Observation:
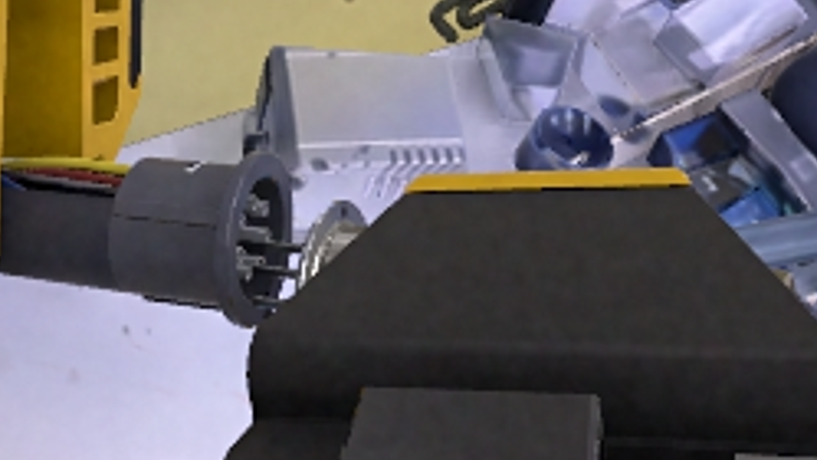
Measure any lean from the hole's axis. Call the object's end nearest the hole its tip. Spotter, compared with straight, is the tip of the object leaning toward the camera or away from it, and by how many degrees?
Away from the camera, 7°

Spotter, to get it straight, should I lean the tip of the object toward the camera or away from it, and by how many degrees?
Toward the camera, 7°

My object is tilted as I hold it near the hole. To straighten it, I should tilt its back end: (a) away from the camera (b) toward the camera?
a

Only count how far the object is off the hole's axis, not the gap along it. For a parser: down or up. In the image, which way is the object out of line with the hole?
down

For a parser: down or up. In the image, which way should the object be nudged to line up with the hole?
up
